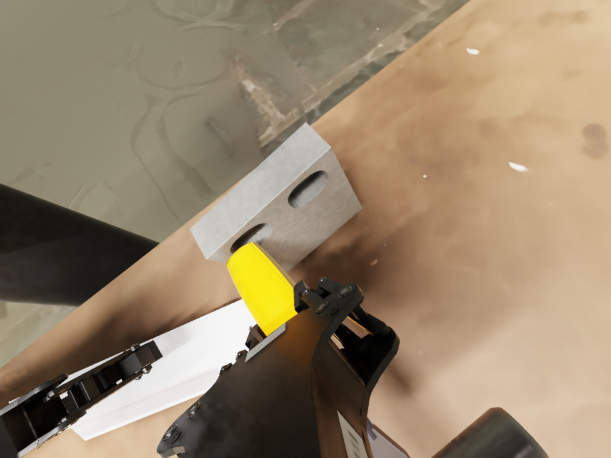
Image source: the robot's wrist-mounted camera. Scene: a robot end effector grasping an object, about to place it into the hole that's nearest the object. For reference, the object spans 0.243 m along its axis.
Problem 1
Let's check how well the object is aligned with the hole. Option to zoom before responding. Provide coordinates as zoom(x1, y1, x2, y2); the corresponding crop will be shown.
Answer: zoom(160, 200, 320, 360)
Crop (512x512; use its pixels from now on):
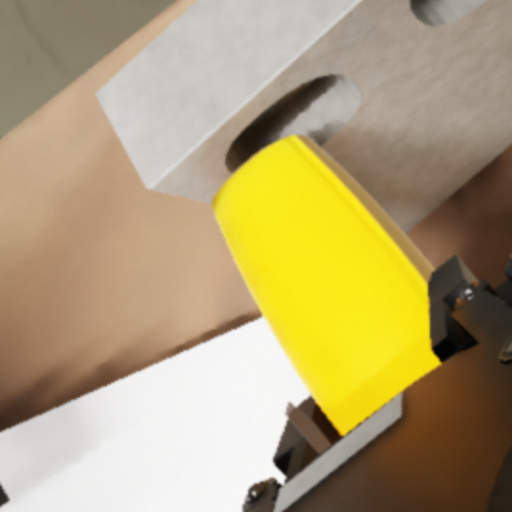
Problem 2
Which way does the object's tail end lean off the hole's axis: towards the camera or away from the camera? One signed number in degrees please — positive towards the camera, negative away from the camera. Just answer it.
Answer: -4
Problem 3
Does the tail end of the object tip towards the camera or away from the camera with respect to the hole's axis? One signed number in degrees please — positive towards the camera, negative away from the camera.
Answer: -4
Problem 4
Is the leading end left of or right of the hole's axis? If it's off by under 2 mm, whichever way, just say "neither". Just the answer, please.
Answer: left
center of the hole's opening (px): [295, 128]
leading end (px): [256, 165]
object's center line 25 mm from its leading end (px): [322, 257]
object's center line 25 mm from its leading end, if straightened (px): [314, 258]
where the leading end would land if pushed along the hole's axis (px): [251, 156]
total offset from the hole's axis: 11 mm
